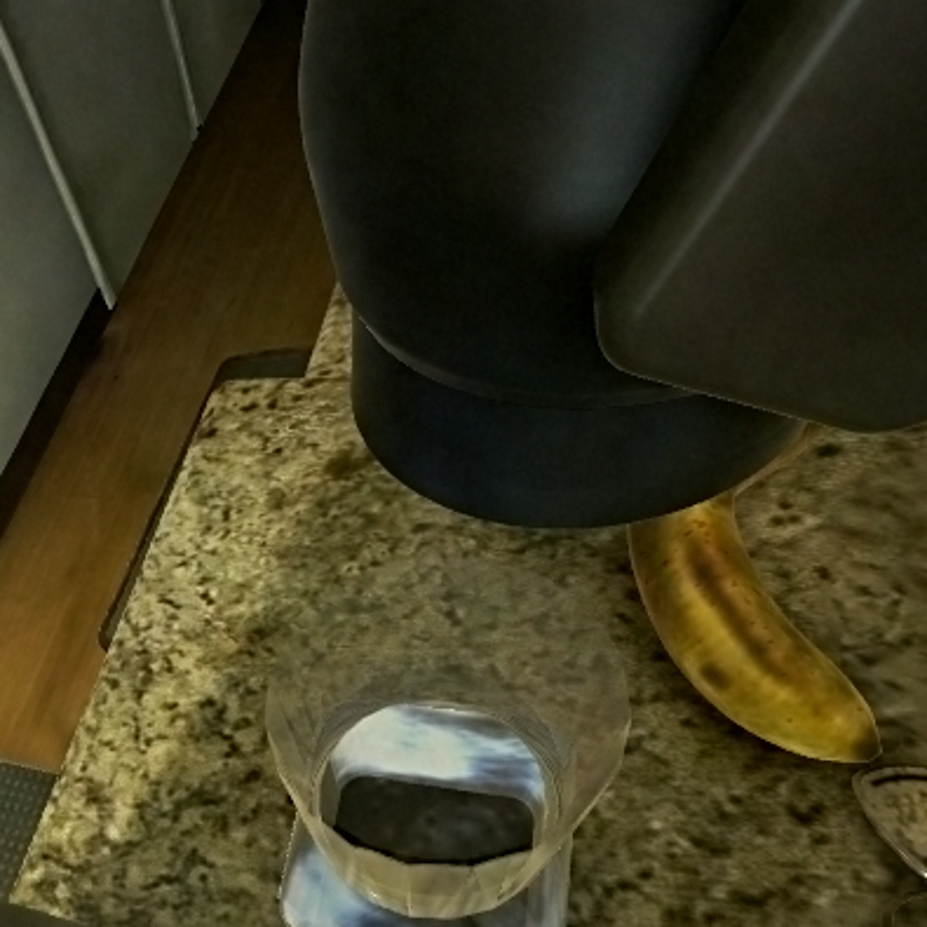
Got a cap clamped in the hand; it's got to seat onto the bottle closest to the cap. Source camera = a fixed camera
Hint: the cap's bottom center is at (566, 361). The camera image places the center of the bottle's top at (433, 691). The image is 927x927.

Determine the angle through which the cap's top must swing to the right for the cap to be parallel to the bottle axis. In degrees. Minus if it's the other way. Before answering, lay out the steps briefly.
Bottom at (566, 361)
20 mm back along its center line: (624, 140)
If it were straight, that would be at (617, 141)
The difference has a component of 7.0 px to the right
At about 13.6 px/mm, that's 7.0 / 13.6 = 0.5 mm
Its top leans asin(0.5 / 20) = 1° that way, so its bottom points to the left
So: -1

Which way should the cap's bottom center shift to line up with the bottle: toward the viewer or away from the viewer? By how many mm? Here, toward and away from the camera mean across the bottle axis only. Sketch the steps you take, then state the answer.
Bottom at (566, 361), bottle at (433, 691)
Gap along the axis ≈ 18.7 mm
Pushed straight on, it lands at (537, 486)
Its miss has a component of 211.7 px away from the viewer
Scale that way ≈ 6.36 px/mm
Offset = 211.7 / 6.36 = 33.3 mm
So: Toward, 33.3 mm
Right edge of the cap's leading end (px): (827, 356)
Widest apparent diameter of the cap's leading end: 477 px
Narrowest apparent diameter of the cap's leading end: 305 px
